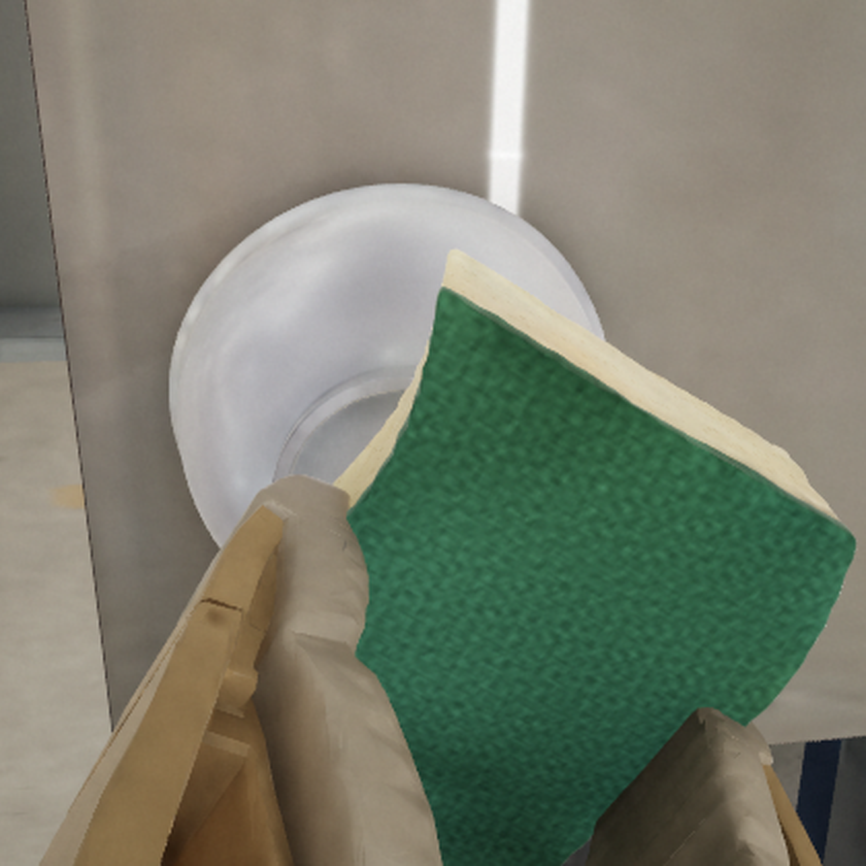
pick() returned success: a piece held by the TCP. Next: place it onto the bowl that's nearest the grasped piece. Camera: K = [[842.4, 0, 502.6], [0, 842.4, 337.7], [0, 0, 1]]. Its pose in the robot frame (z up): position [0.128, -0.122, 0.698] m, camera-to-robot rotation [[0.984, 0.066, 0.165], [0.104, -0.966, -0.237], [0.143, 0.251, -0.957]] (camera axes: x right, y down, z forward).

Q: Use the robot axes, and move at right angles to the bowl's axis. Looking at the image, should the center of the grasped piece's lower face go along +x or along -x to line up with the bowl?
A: -x

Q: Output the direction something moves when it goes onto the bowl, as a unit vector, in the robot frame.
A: [0.00, 0.00, -1.00]

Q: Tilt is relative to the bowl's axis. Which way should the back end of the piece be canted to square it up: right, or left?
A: It should be canted right.

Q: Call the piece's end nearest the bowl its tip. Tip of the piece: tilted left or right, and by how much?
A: Right by 9°

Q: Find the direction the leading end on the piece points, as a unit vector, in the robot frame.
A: [0.13, 0.10, -0.99]

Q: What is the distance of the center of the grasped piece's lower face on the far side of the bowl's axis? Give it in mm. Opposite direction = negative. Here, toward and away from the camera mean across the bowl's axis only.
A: 5

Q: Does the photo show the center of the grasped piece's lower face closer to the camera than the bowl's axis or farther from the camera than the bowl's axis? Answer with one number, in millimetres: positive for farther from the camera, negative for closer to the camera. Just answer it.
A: 5

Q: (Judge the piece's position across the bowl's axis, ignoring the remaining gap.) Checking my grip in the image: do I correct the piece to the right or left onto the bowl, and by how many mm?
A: Left, 11 mm

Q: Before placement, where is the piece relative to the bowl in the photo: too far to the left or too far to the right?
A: It's too far to the right.

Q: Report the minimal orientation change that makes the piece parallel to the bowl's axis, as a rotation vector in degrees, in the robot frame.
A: [-6, 8, 0]

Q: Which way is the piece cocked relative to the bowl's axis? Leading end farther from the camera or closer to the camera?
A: Closer

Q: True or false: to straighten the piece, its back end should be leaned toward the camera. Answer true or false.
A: true

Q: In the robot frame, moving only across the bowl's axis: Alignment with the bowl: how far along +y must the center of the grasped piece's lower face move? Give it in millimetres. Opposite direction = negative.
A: 2
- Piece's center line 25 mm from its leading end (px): (472,686)
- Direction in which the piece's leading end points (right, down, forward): [0.00, -0.33, 0.94]
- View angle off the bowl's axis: 26 degrees
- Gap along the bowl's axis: 31 mm
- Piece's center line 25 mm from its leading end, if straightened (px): (495,674)
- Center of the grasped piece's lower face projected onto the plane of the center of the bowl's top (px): (460,513)
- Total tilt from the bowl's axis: 10 degrees
